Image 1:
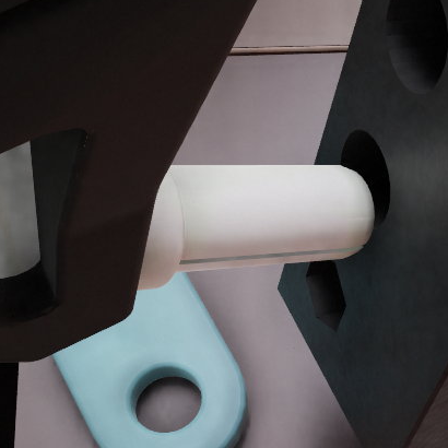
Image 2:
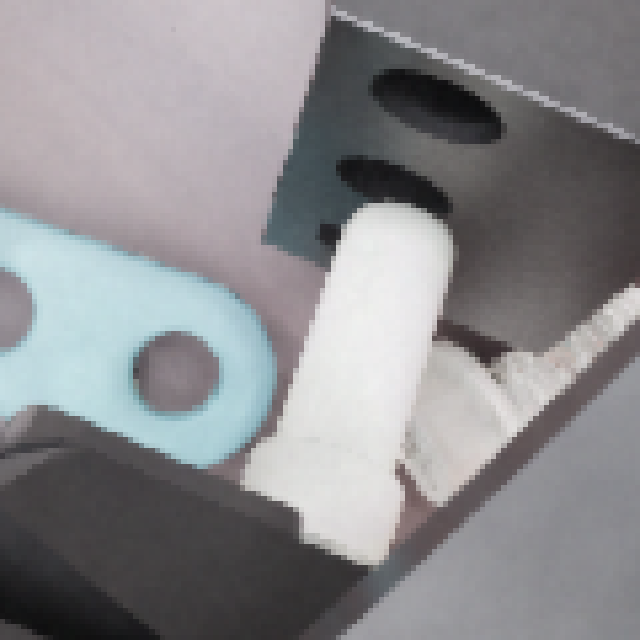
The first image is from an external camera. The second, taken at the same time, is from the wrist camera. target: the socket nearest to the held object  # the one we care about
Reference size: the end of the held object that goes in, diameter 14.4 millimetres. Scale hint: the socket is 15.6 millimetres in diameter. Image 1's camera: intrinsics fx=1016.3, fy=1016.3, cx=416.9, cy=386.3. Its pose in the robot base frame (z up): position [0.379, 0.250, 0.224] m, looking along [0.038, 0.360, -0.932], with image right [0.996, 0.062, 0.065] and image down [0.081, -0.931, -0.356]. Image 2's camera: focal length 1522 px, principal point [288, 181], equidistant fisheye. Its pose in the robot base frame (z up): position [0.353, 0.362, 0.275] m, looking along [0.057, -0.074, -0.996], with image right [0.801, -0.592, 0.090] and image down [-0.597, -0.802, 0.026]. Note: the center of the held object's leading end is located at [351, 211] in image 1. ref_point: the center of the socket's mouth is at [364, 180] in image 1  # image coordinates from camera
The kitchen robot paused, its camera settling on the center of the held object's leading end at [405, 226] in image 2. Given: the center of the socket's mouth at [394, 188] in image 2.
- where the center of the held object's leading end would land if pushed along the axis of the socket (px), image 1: [368, 208]
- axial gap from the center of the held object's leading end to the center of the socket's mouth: 3.1 mm
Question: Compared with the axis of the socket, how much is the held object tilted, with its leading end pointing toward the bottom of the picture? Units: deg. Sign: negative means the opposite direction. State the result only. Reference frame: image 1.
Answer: 6
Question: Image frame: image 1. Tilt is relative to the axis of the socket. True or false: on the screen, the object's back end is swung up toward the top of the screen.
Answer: True
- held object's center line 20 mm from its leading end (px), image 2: [363, 360]
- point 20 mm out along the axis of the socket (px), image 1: [249, 198]
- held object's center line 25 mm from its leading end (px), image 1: [217, 217]
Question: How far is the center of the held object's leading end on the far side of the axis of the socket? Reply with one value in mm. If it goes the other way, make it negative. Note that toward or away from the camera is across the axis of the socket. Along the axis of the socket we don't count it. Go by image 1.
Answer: 0.3
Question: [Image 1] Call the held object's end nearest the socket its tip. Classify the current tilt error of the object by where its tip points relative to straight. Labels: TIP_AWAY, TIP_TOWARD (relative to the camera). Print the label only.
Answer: TIP_AWAY
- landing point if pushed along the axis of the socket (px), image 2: [413, 205]
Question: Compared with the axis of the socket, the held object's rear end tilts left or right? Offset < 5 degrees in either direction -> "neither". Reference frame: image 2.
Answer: neither
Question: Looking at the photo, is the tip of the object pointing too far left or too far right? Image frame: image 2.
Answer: It's pointing too far left.
